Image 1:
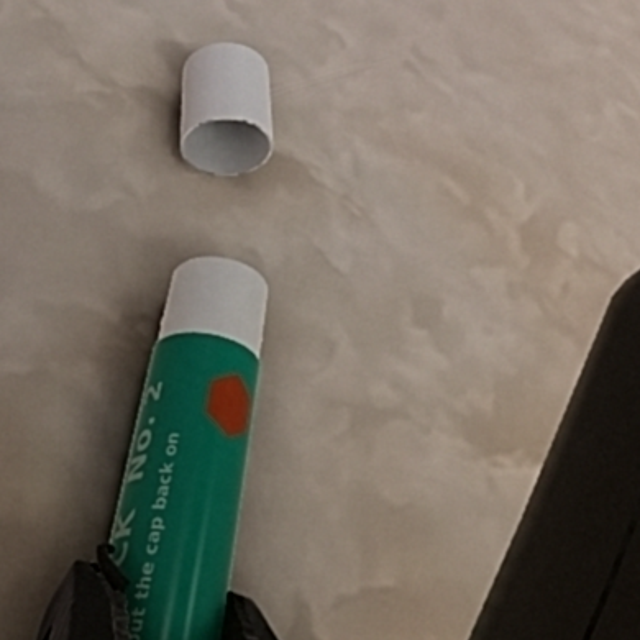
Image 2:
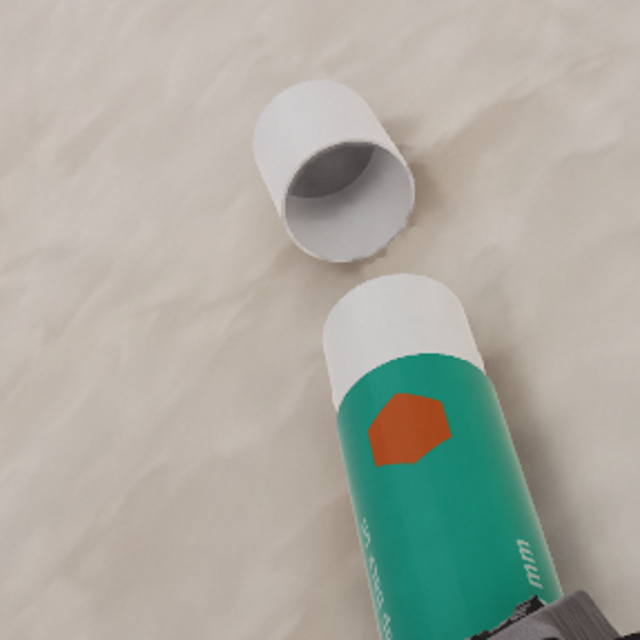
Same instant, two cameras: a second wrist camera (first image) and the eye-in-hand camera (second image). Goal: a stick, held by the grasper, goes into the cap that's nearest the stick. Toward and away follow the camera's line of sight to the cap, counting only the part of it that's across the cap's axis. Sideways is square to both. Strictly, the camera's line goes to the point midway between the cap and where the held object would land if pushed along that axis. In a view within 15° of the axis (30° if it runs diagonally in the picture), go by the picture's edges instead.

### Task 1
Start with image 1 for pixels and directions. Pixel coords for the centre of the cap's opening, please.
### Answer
(226, 147)

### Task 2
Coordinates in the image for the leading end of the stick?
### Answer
(220, 283)

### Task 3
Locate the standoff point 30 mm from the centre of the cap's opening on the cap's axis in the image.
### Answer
(228, 269)

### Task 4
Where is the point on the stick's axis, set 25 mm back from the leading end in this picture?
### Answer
(197, 407)

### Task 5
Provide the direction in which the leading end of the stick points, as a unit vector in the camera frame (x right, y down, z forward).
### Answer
[0.11, -0.77, 0.63]

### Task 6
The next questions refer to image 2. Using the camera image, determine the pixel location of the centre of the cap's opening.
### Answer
(348, 201)

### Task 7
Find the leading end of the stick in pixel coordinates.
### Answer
(393, 329)

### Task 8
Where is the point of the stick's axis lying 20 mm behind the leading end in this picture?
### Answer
(423, 439)

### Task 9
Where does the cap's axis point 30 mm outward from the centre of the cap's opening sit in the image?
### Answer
(406, 307)

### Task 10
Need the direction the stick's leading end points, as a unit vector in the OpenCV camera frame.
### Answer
[-0.15, -0.66, 0.74]

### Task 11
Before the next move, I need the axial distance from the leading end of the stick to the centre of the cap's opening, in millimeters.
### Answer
34.4

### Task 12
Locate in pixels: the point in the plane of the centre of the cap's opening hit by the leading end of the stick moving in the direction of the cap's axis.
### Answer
(328, 205)

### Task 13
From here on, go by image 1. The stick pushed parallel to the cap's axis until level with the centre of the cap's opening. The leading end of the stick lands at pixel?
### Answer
(219, 140)

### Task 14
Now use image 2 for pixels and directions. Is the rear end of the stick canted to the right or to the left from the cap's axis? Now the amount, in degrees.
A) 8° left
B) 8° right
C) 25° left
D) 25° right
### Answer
A

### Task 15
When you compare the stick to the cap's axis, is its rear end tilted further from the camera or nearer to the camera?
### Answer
Further

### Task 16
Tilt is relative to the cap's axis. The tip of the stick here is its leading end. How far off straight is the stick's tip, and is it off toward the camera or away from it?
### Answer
5°, toward the camera
